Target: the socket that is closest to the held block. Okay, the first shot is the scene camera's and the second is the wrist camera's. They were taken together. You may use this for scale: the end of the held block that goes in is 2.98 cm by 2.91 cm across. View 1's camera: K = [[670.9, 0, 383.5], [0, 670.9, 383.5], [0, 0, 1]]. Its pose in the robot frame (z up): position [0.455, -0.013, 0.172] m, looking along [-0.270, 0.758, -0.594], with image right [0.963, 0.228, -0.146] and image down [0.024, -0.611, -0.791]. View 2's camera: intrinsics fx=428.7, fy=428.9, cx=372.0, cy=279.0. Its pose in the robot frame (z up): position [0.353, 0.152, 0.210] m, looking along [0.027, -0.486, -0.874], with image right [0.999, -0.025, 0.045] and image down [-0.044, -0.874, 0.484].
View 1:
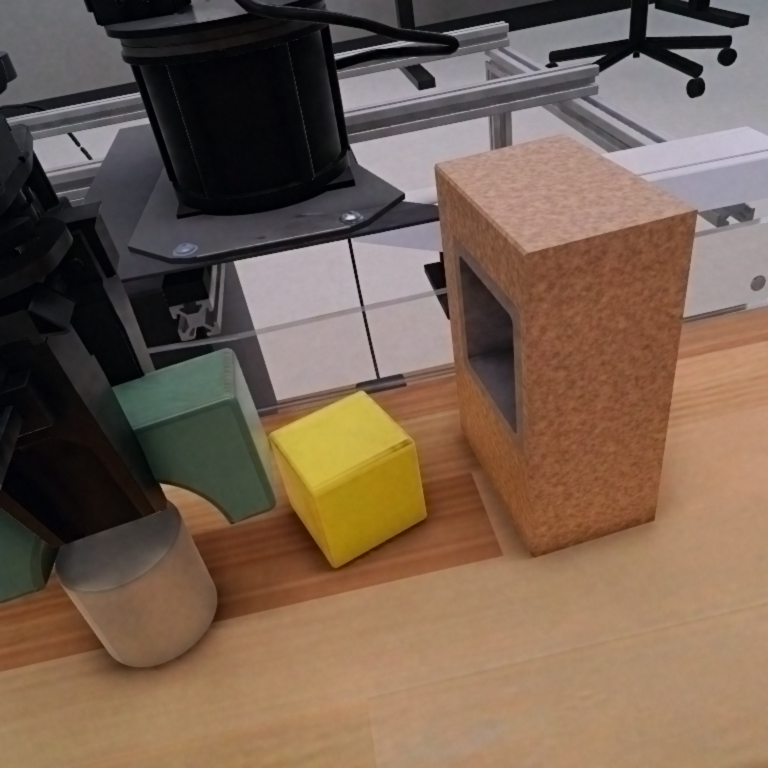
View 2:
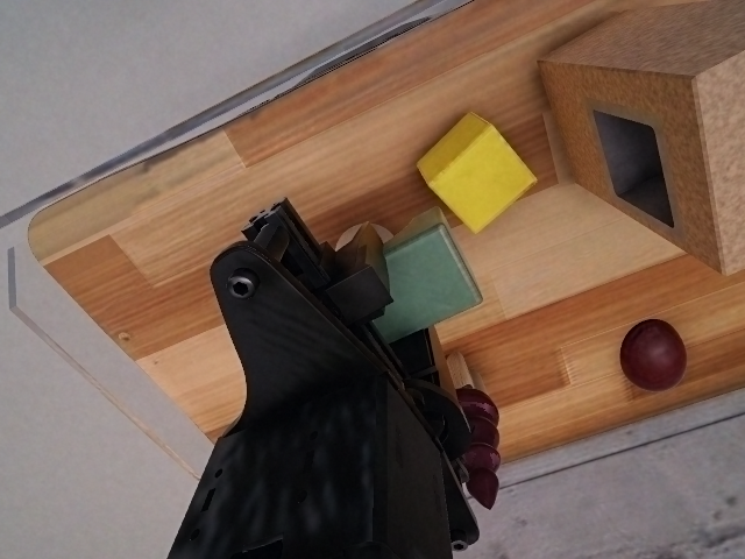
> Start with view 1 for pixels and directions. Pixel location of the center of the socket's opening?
(487, 343)
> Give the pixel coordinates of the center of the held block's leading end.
(255, 423)
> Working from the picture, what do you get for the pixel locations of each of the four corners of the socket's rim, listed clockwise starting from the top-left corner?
(458, 253), (512, 318), (517, 436), (468, 361)
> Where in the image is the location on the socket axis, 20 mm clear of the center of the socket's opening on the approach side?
(405, 365)
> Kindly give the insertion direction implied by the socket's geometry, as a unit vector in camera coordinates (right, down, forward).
[0.96, -0.26, 0.11]
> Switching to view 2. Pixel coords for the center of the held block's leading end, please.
(460, 250)
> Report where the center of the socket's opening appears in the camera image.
(631, 166)
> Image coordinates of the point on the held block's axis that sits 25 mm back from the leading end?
(395, 282)
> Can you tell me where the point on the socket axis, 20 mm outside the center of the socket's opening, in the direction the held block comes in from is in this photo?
(567, 198)
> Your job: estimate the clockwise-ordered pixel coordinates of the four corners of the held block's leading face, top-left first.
(438, 203), (473, 272), (485, 303), (443, 221)
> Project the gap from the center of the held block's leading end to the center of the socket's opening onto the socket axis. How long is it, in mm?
56.3 mm
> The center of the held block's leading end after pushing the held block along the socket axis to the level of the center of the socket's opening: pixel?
(625, 167)
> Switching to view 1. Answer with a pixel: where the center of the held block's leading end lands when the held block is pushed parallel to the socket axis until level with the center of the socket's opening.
(490, 359)
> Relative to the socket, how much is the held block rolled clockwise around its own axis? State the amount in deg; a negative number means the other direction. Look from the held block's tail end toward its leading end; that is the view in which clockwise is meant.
-11
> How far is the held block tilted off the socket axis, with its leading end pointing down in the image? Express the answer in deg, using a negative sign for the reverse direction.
-3
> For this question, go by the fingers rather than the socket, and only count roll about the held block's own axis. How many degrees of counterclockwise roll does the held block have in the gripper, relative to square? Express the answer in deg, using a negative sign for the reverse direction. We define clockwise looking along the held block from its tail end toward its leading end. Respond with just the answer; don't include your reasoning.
+9
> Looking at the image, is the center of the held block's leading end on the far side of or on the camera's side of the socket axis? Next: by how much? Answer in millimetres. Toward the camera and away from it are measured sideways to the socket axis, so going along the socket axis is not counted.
Far side, 0.9 mm
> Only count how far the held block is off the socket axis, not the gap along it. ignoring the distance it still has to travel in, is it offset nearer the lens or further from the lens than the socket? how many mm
further from the lens, 0.9 mm
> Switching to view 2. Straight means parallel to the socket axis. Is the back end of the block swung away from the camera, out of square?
Yes
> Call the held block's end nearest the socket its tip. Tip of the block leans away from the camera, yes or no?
No
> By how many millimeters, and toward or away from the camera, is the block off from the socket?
4.0 mm away from the camera.
